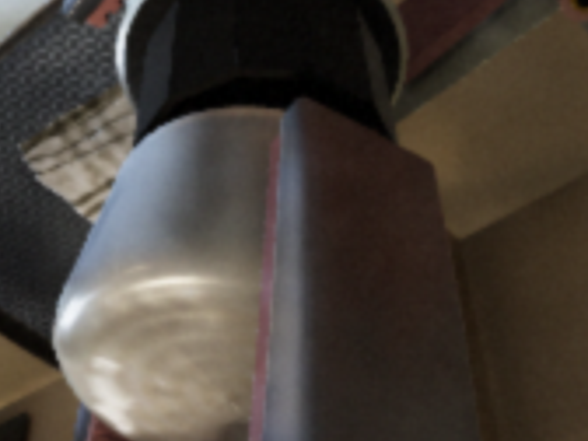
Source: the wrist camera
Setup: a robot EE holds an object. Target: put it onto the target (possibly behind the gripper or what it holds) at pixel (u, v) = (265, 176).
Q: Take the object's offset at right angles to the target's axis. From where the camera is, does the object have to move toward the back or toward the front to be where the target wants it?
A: front
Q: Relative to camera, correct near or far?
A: Near
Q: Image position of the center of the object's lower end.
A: [262, 226]
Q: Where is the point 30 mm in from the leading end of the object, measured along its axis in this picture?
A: [228, 396]
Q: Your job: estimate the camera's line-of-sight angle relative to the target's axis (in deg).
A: 42°
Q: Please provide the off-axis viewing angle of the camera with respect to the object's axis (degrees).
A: 46°
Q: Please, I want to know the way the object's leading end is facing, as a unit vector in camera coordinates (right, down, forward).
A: [0.20, -0.70, 0.68]
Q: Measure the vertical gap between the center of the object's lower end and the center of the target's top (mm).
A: 6.0 mm
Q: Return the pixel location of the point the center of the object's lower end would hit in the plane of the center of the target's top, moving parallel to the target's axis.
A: [261, 198]
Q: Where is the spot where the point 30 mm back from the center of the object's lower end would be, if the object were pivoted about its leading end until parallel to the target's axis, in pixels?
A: [264, 399]
